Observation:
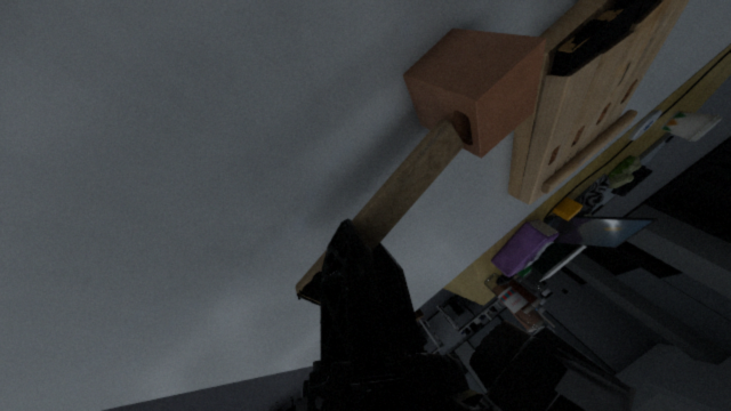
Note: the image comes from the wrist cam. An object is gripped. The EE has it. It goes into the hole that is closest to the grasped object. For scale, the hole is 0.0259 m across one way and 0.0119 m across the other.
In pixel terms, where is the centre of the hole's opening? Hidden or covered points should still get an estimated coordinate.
x=463, y=129
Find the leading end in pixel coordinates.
x=452, y=132
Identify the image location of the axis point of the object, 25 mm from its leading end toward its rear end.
x=426, y=162
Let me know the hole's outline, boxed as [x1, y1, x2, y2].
[453, 110, 472, 145]
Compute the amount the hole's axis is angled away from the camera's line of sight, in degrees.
64
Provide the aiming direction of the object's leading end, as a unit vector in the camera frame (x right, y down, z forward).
[0.66, -0.75, -0.02]
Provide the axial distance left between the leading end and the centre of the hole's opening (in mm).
1.2
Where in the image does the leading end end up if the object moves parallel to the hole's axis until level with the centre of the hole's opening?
x=453, y=131
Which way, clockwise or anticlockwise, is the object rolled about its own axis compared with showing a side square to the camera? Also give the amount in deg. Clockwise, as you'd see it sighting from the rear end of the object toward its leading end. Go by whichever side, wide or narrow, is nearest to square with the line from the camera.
35° clockwise
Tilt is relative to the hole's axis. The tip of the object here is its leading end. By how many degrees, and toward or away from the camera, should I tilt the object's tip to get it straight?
2 degrees, toward the camera.
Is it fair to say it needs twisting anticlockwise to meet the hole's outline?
No
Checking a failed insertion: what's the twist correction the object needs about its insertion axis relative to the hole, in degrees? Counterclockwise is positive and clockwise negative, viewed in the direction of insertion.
-20°
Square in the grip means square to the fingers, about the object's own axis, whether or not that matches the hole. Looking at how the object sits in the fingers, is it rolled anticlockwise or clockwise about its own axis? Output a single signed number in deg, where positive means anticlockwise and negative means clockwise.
12
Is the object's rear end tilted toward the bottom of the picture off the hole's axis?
Yes
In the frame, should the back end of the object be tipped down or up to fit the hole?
up
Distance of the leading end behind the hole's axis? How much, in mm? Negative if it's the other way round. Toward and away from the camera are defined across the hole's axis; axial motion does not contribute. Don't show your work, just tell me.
10.8
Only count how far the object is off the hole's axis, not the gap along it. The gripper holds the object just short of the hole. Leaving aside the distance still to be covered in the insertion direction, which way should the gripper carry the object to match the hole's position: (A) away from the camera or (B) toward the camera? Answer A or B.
B
